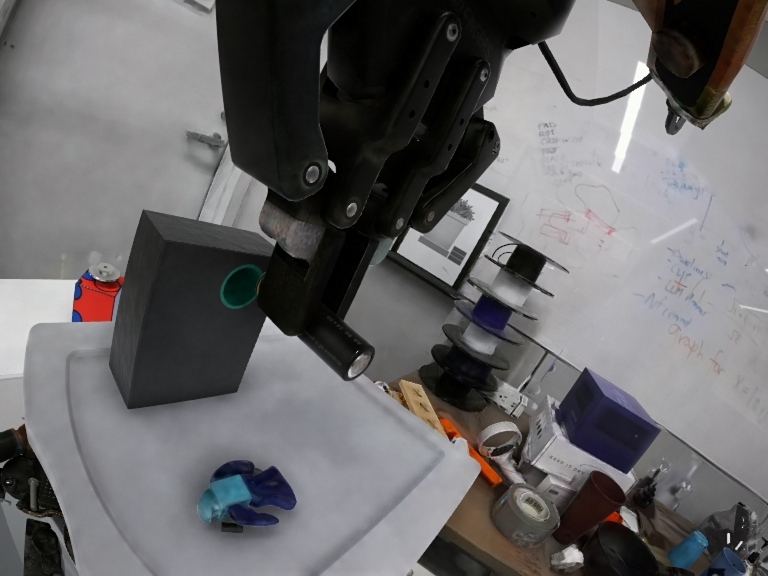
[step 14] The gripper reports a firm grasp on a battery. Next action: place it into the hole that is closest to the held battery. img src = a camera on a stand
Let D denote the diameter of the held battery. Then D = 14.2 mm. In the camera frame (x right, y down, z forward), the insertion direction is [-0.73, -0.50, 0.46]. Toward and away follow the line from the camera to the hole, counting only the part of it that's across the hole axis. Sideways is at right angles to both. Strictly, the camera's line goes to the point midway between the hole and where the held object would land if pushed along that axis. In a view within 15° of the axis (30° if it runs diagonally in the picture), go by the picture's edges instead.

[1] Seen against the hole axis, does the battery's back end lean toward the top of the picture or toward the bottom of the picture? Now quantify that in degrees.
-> 0.8 degrees down
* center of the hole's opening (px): [242, 287]
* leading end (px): [268, 281]
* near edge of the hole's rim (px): [230, 276]
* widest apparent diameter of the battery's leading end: 35 px
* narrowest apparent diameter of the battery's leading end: 23 px
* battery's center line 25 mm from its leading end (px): [308, 318]
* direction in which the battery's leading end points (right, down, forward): [-0.72, -0.52, 0.46]
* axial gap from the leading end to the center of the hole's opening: 9 mm
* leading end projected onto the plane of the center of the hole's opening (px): [255, 270]
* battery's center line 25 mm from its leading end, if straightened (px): [309, 317]
